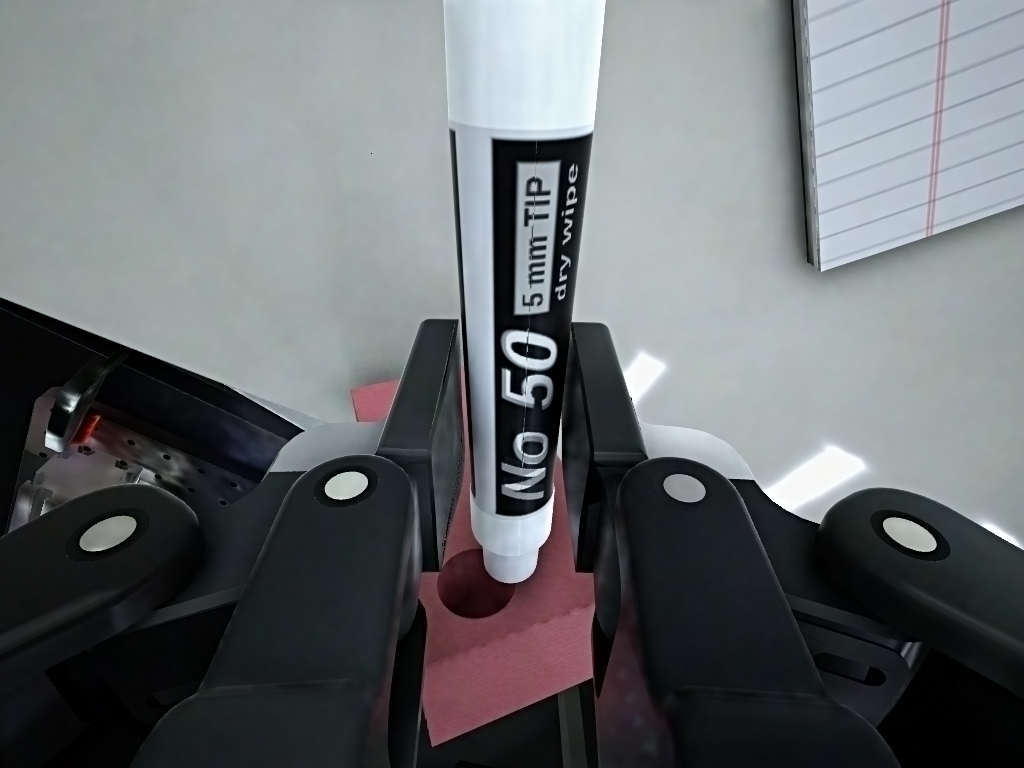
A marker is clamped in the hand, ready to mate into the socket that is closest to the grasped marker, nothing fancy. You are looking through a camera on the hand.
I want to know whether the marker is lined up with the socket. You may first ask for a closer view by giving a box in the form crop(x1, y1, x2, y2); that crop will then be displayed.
crop(300, 320, 660, 680)
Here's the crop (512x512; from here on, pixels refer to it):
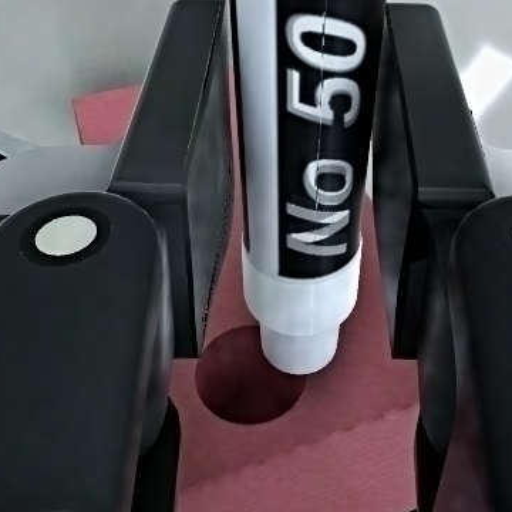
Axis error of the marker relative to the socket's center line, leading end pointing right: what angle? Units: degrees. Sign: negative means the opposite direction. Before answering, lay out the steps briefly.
Leading end at [299, 340]
50 mm back along its center line: [306, 80]
If it were straight, that would be at [300, 79]
The difference has a component of 5.1 px right
At about 8.34 px/mm, that's 5.1 / 8.34 = 0.6 mm
Its back end leans asin(0.6 / 50) = 1° that way, so its leading end points left
Final answer: -1
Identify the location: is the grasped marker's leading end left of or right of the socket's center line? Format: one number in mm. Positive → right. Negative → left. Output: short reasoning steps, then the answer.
Leading end at [299, 340], socket at [251, 371]
Gap along the axis ≈ 5.3 mm
Pushed straight in, it lands at [299, 361]
Its miss has a component of 48.0 px right
Scale that way ≈ 6.18 px/mm
Offset = 48.0 / 6.18 = 7.8 mm
Final answer: +7.8
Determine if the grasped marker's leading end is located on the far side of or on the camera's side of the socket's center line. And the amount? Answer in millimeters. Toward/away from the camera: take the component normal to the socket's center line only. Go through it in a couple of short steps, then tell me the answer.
Leading end at [299, 340], socket at [251, 371]
Gap along the axis ≈ 5.3 mm
Pushed straight in, it lands at [299, 361]
Its miss has a component of 8.5 px away from the camera
Scale that way ≈ 5.43 px/mm
Offset = 8.5 / 5.43 = 1.6 mm
Final answer: Far side, 1.6 mm
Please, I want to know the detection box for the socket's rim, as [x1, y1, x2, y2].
[194, 325, 307, 424]
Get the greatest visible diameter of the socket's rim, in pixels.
113 px
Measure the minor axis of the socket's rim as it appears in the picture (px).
99 px
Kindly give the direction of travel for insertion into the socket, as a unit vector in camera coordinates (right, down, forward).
[-0.01, 0.82, 0.57]
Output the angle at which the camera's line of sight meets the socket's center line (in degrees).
34°
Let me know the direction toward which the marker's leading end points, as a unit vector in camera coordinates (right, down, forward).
[-0.02, 0.82, 0.57]
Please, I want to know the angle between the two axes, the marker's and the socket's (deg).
1°
